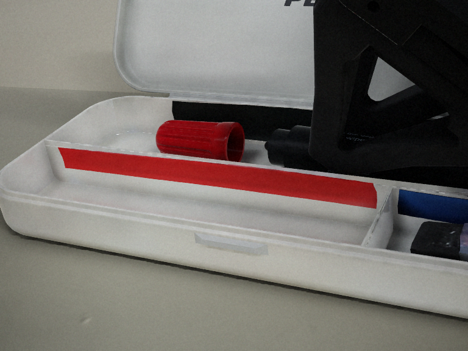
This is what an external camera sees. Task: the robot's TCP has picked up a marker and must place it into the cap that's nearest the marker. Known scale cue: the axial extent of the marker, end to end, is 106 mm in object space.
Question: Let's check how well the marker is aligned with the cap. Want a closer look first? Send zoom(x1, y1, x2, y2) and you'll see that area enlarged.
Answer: zoom(210, 100, 330, 220)
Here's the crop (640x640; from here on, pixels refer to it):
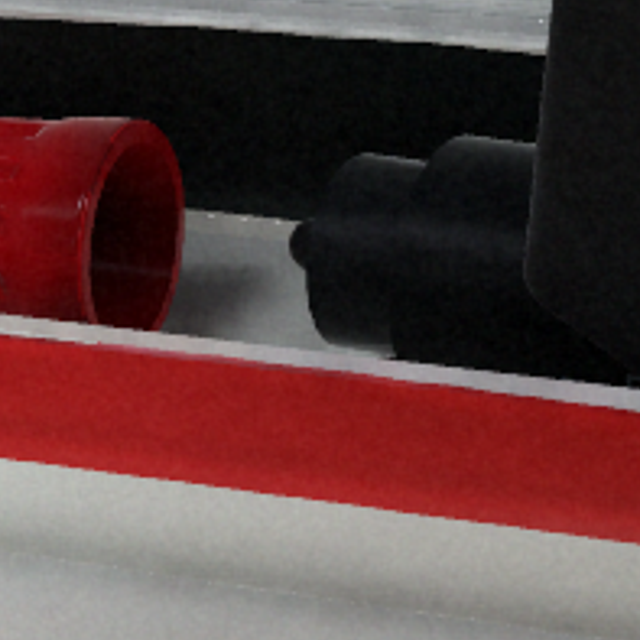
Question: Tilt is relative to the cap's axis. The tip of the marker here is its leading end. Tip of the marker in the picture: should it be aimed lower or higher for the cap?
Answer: lower
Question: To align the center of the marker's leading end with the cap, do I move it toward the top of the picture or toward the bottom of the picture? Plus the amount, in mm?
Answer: Down, 1 mm
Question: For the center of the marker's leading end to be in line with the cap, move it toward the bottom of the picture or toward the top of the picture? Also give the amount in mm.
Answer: Down, 1 mm
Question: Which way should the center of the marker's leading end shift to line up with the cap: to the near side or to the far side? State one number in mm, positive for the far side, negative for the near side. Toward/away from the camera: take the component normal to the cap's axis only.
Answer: 2
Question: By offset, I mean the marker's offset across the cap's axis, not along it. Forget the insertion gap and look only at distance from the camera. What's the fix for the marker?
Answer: Move it away from the camera.
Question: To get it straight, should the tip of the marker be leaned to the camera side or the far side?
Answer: Lean it 6.2° to the camera side.
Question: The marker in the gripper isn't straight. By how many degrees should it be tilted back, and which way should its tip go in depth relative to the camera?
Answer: 6.2°, tip toward the camera
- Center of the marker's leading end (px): [291, 241]
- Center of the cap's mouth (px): [134, 244]
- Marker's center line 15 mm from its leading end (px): [482, 271]
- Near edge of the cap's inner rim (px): [90, 240]
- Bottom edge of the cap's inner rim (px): [123, 348]
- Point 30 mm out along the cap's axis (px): [526, 286]
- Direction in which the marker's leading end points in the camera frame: [-0.85, -0.16, 0.50]
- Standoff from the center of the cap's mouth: 13 mm
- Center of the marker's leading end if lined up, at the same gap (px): [299, 262]
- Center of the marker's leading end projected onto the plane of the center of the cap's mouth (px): [126, 223]
